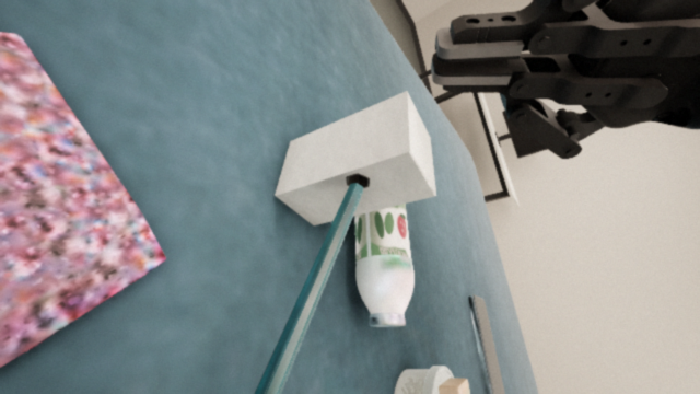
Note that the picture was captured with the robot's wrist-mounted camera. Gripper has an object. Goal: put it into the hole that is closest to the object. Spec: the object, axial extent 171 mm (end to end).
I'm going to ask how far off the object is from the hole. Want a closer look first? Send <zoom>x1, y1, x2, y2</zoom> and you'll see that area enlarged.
<zoom>300, 150, 410, 260</zoom>
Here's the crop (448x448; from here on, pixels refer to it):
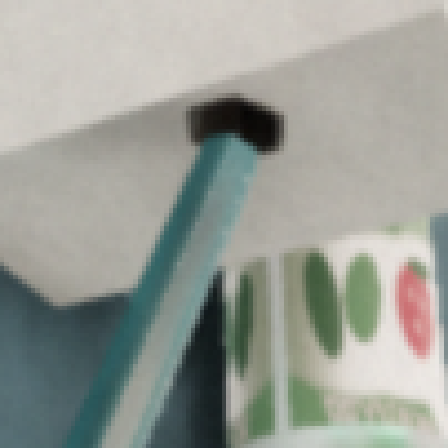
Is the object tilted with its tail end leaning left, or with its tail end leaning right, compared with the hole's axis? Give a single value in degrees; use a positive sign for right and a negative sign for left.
-14
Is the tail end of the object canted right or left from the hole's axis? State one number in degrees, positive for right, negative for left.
-14
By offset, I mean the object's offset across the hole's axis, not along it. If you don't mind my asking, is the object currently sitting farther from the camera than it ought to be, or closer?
closer
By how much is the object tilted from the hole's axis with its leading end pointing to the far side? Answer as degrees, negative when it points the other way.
5
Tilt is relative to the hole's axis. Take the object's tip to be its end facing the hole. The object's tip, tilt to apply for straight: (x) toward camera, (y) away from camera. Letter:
x
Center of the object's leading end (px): [231, 152]
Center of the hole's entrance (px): [235, 129]
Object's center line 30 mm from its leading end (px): [142, 359]
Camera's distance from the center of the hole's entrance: 14.2 cm
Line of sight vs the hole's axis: 52 deg
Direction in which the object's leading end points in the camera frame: [0.31, -0.71, 0.63]
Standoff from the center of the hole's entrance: 5.5 mm
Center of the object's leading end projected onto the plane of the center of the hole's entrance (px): [235, 115]
